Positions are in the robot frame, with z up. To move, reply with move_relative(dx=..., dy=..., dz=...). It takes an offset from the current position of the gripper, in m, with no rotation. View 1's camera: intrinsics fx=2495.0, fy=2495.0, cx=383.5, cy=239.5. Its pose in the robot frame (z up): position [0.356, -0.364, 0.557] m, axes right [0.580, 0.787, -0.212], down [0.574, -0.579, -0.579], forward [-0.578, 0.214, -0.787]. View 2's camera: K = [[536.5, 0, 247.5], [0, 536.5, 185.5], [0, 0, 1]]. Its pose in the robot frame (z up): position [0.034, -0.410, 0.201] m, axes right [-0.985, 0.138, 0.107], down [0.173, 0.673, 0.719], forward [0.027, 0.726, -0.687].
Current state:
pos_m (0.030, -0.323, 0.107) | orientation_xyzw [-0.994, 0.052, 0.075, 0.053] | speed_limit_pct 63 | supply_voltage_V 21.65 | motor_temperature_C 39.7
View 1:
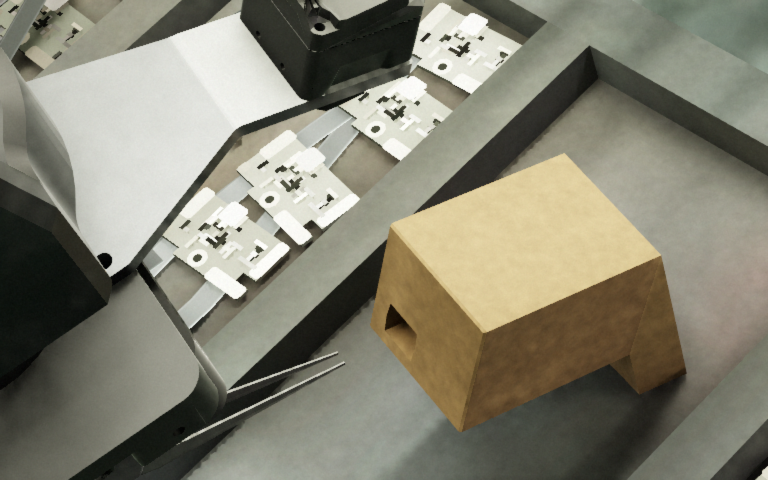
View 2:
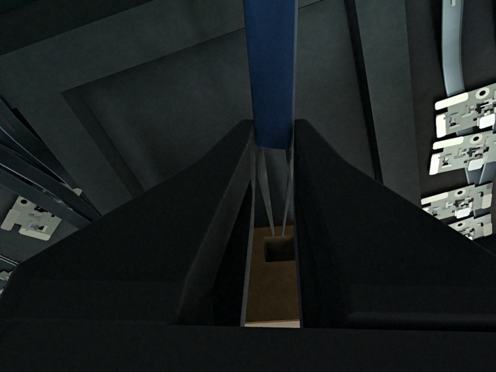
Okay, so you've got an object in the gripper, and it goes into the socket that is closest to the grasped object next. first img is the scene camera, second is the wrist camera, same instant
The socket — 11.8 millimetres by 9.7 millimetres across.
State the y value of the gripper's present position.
-0.323
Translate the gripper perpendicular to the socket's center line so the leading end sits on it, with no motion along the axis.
move_relative(dx=0.000, dy=0.000, dz=0.000)
